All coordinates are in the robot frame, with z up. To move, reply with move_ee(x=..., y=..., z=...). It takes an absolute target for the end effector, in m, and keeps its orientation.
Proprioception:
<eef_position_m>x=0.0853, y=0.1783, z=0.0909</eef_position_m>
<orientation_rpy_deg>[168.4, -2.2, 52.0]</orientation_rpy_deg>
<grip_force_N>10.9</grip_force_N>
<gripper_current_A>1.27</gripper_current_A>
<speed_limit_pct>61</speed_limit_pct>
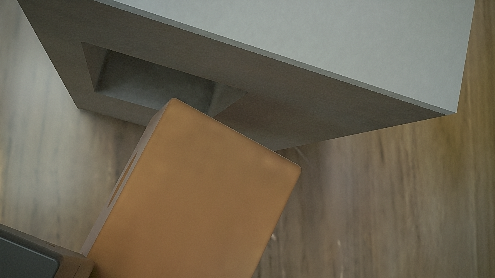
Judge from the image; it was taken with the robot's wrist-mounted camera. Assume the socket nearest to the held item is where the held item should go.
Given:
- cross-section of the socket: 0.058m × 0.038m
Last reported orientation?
[168.4, -2.2, 52.0]

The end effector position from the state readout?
x=0.0853, y=0.1783, z=0.0909
